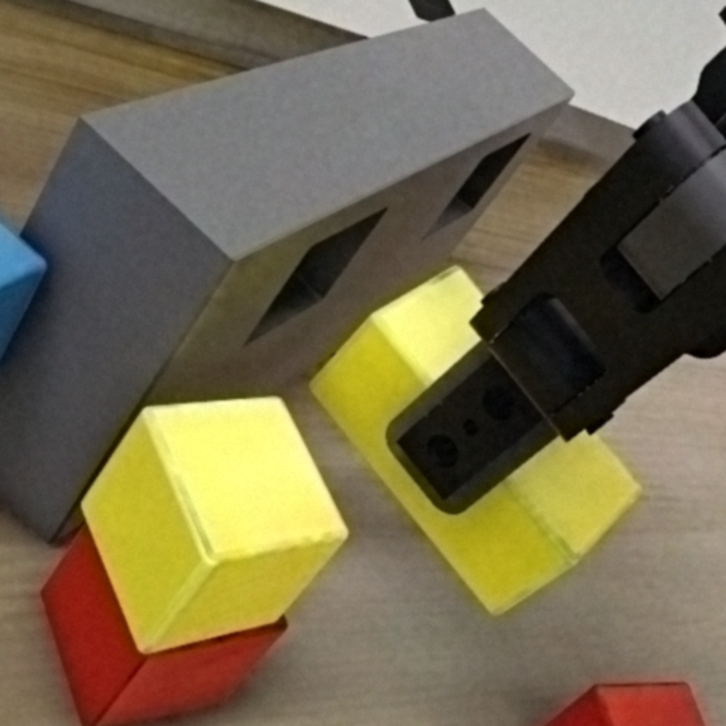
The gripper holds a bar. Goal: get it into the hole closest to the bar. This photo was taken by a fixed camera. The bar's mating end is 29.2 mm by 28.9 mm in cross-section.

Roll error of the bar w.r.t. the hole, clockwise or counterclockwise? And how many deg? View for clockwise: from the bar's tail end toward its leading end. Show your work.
Across its leading end, its midline runs from (335, 350) to (425, 297)
Matched to the hole, that would run from (341, 344) to (419, 303)
So it's rolled about 9° counterclockwise
Final answer: counterclockwise, 9°
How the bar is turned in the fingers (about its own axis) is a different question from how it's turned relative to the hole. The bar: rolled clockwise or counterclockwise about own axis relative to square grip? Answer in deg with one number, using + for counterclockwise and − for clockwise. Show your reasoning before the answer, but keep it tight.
Across its leading end, its midline runs from (335, 350) to (425, 297)
Square in the fingers, that would run from (343, 342) to (417, 305)
So it's rolled about 12° counterclockwise
Final answer: 12
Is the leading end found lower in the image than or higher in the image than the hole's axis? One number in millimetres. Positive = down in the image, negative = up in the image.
-2.1
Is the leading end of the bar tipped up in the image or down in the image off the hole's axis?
up
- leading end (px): (382, 322)
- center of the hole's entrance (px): (316, 275)
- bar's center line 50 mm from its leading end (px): (536, 511)
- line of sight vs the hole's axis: 77°
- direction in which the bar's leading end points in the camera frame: [-0.64, -0.77, 0.04]
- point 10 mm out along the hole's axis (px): (352, 308)
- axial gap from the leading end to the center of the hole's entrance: 16.1 mm
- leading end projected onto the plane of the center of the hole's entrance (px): (326, 270)
